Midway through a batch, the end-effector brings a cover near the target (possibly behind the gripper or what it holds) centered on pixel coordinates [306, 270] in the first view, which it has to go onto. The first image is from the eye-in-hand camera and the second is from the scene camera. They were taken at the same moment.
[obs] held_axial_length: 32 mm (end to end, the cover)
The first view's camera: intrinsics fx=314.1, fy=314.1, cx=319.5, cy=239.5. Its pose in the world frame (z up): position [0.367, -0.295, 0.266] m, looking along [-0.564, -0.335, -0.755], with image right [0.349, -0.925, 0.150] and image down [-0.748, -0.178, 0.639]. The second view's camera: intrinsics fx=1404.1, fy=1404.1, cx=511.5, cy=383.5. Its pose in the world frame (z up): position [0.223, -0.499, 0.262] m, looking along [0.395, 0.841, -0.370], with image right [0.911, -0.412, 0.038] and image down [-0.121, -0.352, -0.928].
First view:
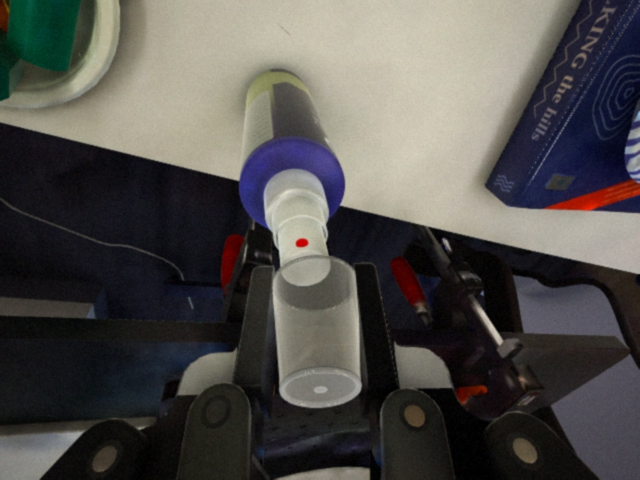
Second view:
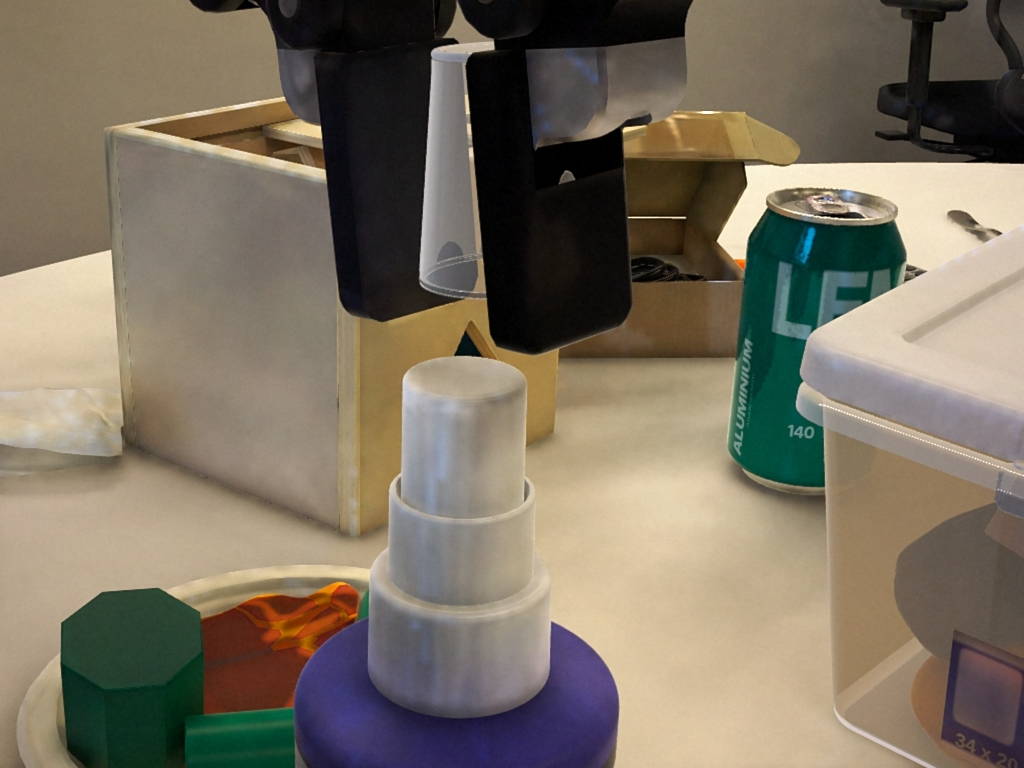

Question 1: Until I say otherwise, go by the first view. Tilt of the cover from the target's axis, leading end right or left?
right
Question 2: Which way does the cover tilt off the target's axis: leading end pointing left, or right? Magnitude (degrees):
6° right
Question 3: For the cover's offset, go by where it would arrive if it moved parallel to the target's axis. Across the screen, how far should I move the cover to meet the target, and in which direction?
2.1 mm to the left
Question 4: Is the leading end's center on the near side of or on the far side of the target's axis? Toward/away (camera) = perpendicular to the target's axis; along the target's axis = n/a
near side
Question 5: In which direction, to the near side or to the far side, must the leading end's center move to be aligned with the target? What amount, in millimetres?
7.0 mm to the far side
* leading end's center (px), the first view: [315, 285]
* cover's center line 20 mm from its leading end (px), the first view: [318, 345]
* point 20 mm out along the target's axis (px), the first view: [314, 317]
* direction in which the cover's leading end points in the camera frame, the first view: [-0.05, -0.66, 0.75]
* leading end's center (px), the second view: [511, 276]
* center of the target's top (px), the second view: [465, 376]
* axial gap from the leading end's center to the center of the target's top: 13.6 mm
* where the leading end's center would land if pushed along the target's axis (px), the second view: [507, 367]
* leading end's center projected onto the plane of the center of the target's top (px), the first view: [309, 254]
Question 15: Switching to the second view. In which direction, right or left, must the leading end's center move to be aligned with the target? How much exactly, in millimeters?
6.0 mm left
